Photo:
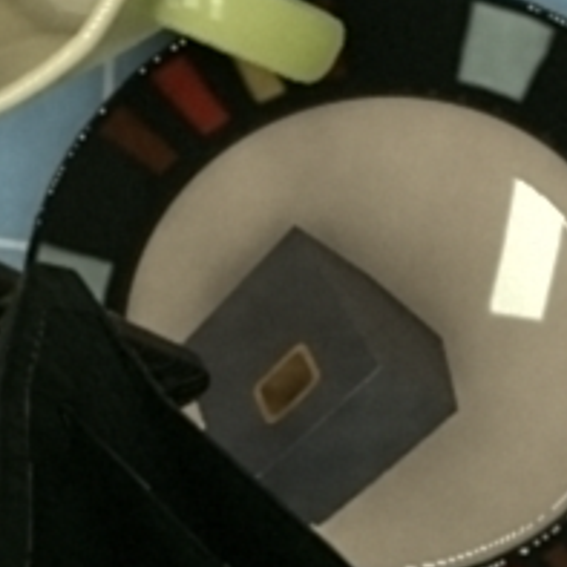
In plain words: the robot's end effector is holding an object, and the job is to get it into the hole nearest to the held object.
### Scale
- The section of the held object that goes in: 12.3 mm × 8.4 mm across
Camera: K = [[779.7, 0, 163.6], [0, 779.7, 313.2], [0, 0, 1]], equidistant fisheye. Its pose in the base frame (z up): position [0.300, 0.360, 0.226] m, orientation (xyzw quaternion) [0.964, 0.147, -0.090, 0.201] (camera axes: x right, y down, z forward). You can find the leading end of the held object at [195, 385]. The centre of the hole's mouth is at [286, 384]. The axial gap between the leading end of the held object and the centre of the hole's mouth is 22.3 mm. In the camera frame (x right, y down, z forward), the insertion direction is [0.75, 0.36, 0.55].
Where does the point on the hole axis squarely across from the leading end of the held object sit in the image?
[218, 352]
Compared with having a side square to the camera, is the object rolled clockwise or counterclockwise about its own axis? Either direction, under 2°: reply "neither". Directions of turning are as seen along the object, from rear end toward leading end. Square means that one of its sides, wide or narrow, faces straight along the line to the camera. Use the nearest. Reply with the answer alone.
Clockwise
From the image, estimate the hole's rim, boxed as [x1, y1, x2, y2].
[258, 348, 315, 420]
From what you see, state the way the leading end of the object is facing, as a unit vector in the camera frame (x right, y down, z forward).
[0.62, 0.31, 0.72]
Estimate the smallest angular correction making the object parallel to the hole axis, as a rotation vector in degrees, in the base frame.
[-1, -11, 6]
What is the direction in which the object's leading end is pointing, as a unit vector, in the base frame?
[0.60, -0.42, -0.68]
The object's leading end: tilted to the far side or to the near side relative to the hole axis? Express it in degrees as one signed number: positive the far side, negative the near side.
12.3
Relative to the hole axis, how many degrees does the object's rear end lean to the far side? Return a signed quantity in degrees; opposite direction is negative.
-12.3
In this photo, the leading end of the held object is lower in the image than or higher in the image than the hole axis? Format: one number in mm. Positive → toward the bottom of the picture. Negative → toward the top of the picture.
8.5
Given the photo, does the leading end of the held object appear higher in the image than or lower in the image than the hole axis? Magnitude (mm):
Lower, 8.5 mm
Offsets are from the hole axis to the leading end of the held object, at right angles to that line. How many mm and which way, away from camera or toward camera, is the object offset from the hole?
2.7 mm away from the camera.
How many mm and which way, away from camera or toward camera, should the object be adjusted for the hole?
2.7 mm toward the camera.
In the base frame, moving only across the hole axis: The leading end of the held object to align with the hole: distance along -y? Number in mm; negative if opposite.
-8.3
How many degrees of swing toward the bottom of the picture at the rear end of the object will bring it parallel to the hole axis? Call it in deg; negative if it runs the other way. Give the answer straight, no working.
0.0
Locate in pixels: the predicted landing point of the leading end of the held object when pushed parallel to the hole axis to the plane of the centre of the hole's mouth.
[264, 414]
